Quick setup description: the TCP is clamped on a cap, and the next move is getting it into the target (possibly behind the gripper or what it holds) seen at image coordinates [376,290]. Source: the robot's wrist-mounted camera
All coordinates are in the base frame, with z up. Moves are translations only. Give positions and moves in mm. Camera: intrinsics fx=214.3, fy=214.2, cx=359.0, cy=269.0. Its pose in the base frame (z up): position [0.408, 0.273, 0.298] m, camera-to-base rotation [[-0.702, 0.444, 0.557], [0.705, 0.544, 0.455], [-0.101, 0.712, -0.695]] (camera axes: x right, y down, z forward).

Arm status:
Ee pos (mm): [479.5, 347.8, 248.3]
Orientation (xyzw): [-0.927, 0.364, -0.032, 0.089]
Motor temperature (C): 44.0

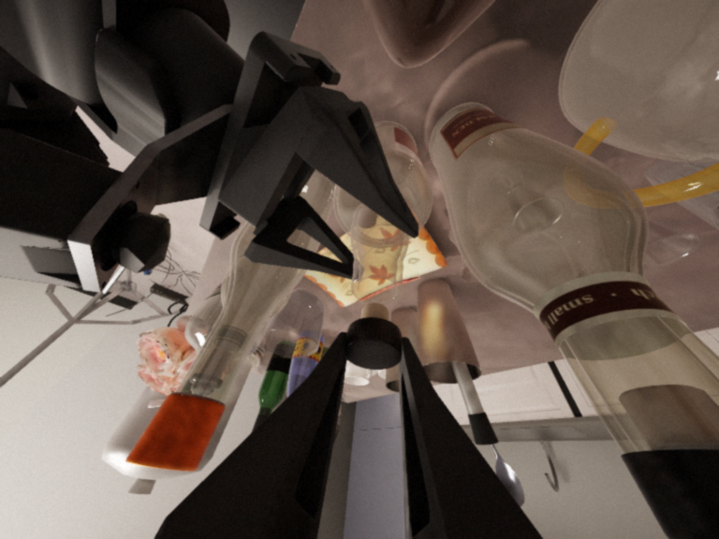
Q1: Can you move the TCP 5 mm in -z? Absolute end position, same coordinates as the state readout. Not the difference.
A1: [479.5, 347.8, 243.3]
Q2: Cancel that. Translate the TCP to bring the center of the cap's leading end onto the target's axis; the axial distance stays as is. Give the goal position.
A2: [474.6, 342.9, 248.3]
